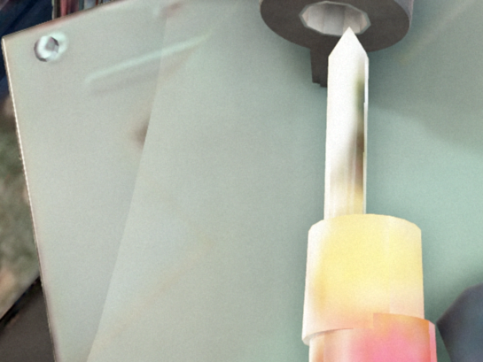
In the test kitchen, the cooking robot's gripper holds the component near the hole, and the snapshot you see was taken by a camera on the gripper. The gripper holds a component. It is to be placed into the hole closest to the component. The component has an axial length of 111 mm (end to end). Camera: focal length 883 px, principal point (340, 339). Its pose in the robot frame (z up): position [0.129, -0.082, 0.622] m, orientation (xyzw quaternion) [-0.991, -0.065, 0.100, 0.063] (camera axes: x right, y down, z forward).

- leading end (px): (349, 26)
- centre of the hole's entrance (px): (334, 19)
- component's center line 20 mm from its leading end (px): (346, 156)
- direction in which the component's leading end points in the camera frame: [0.02, -0.98, 0.22]
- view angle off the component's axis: 58°
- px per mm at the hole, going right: 6.9
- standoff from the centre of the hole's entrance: 1.9 mm
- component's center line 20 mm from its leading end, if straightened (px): (335, 161)
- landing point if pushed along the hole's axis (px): (350, 14)
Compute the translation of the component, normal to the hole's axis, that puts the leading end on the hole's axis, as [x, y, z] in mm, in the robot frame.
[-2.6, -0.1, -1.7]
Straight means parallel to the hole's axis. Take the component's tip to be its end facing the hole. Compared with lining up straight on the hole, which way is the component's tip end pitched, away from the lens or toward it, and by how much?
Away from the lens, 6°
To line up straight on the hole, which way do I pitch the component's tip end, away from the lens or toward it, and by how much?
Toward the lens, 6°
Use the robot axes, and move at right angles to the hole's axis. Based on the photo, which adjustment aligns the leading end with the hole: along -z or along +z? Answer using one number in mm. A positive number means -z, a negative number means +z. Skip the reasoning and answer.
+1.7
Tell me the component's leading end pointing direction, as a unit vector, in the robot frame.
[-0.14, 0.99, -0.08]
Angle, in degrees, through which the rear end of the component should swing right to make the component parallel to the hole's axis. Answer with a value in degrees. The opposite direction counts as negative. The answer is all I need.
-4
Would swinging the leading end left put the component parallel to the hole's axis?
no
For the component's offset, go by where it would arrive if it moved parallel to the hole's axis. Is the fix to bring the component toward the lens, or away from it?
Away from the lens, 2.3 mm.
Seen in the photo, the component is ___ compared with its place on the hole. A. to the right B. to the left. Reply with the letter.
A
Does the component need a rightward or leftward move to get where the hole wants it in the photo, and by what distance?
Leftward, 2.2 mm
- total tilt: 7°
